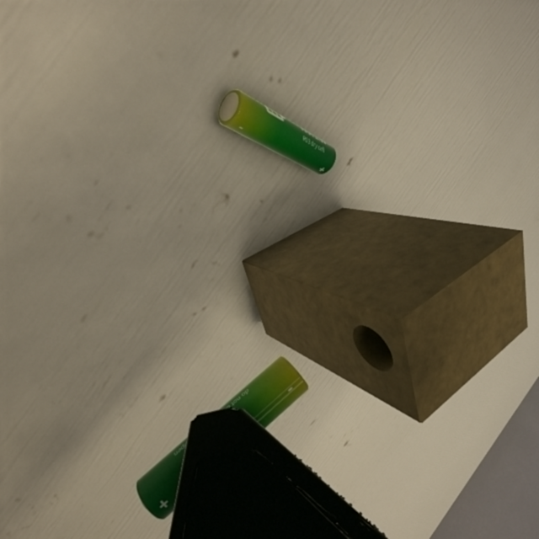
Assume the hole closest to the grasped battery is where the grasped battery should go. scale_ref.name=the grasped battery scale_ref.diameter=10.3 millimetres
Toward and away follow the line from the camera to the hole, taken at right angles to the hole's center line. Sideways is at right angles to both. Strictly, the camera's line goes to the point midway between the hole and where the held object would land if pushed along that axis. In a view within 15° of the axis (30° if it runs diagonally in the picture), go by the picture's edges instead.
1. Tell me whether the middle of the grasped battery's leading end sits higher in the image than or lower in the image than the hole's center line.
higher

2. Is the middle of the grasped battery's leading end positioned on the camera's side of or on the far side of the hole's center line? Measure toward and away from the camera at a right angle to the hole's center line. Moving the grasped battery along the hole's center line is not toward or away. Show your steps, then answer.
Leading end at (295, 370), hole at (372, 348)
Gap along the axis ≈ 19.9 mm
Pushed straight in, it lands at (354, 329)
Its miss has a component of 2.6 px away from the camera
Scale that way ≈ 2.01 px/mm
Offset = 2.6 / 2.01 = 1.3 mm
Final answer: far side

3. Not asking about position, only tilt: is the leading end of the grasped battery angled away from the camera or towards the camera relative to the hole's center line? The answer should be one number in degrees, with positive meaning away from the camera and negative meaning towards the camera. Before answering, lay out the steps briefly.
If it were straight, the grasped battery would be seen about 68° from end-on
It's seen about 85° from end-on
Its back end leans 85 - 68 = 17° away from the camera, so its leading end points towards the camera
Final answer: -17

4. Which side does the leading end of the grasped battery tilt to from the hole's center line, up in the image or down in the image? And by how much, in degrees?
6° up
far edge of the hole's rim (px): (361, 355)
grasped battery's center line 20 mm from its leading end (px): (231, 428)
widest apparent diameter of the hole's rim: 55 px
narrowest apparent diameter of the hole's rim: 27 px
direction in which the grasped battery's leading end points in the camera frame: [0.76, -0.63, 0.18]
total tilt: 18°
